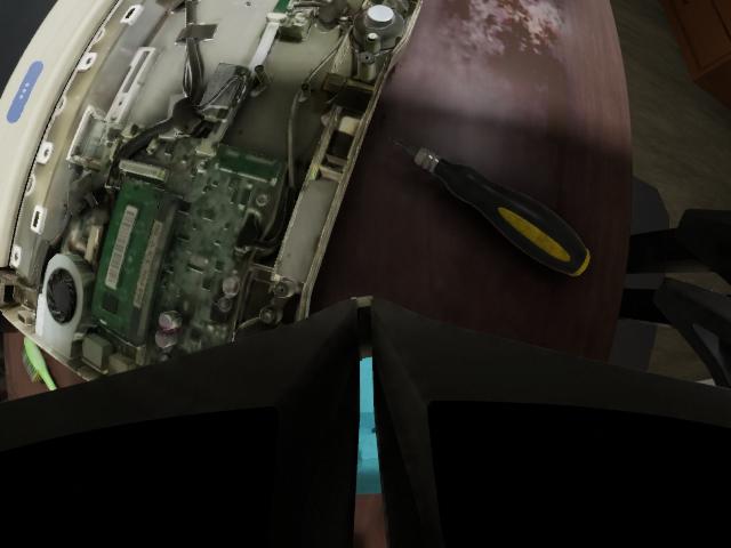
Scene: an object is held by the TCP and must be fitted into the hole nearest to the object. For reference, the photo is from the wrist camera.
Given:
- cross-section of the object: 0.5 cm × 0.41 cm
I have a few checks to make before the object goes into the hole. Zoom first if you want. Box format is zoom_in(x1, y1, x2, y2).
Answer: zoom_in(240, 250, 470, 480)
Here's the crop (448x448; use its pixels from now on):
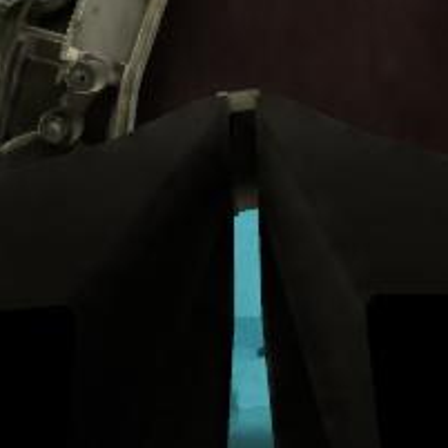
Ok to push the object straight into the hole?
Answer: No. Tilt the object's back end 2.2 deg farther from the camera, pivoting on its leading end. Twist it 10.6 deg clockwise, as seen from its back end. Then guide it straight in.
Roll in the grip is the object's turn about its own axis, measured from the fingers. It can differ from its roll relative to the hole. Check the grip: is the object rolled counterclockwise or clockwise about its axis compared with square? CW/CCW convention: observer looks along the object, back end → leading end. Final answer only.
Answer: Counterclockwise
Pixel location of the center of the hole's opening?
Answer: (253, 337)
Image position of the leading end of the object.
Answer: (245, 203)
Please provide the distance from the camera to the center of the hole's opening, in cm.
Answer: 11.0 cm
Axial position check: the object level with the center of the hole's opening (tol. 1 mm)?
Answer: No
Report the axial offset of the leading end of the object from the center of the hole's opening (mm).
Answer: 31.1 mm
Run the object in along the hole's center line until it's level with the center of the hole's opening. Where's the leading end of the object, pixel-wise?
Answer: (253, 330)
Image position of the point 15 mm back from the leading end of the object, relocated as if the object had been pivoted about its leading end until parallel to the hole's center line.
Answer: (239, 114)
